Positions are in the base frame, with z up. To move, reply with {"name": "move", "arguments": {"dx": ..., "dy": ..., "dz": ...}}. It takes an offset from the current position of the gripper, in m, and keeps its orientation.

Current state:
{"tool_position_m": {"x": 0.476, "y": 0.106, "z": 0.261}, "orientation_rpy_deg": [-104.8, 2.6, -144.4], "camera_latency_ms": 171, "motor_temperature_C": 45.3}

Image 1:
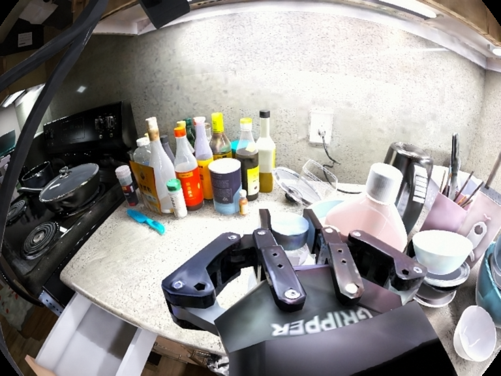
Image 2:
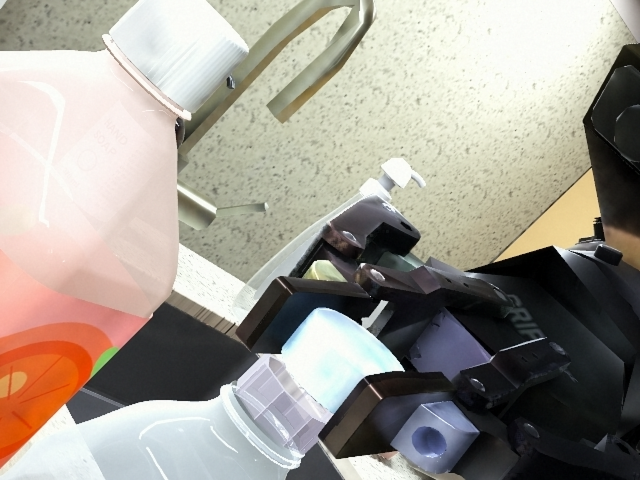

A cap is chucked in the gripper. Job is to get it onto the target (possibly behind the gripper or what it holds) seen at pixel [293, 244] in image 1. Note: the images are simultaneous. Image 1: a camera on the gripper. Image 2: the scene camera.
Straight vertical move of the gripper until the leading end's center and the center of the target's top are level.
{"name": "move", "arguments": {"dx": 0.000, "dy": 0.000, "dz": -0.007}}
